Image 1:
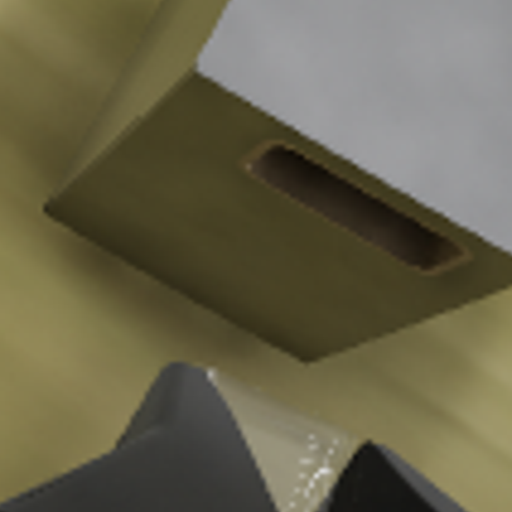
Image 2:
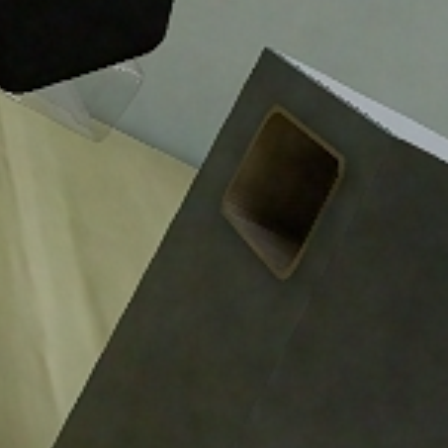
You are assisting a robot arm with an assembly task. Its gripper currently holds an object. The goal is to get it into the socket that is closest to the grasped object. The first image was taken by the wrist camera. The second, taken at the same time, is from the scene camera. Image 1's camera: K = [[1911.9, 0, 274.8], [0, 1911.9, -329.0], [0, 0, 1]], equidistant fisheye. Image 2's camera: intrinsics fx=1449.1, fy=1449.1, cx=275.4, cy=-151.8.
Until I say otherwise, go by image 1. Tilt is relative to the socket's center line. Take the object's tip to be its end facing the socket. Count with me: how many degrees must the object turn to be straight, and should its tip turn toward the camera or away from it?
2 degrees, toward the camera.
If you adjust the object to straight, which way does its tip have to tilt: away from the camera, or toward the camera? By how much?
Toward the camera, 2 degrees
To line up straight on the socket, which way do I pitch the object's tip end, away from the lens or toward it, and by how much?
Toward the lens, 2°
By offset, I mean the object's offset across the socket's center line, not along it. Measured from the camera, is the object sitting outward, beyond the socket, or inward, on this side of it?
Inward
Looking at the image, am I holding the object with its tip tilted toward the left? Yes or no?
Yes
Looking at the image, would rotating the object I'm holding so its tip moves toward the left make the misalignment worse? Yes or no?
Yes
